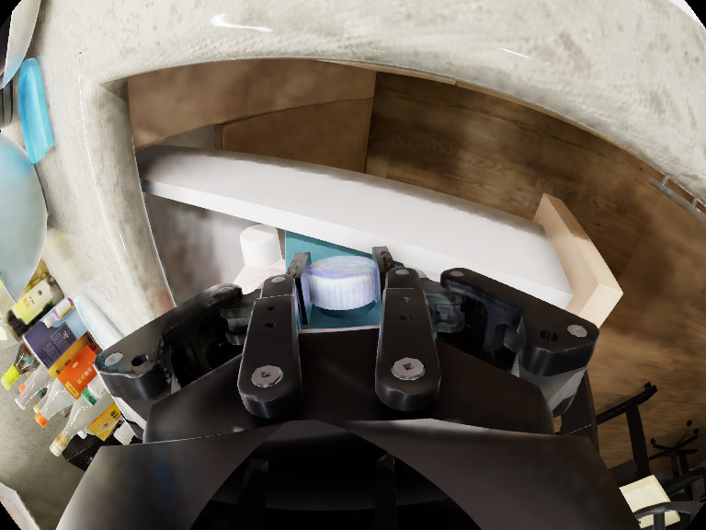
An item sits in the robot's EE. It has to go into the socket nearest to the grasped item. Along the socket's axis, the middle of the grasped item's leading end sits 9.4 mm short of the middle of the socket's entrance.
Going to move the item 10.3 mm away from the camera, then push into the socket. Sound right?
Not yet. Tilt the item's rear end 3 deg right and 15 deg toward the camera, pivoting on its leading end. Then make that move, and push it straight in.
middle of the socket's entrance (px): [344, 295]
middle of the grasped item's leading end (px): [343, 293]
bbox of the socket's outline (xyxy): [311, 275, 377, 318]
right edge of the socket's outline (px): [377, 294]
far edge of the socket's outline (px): [344, 275]
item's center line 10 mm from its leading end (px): [342, 274]
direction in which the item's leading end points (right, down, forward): [0.06, 0.94, 0.33]
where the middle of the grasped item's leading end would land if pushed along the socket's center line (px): [344, 308]
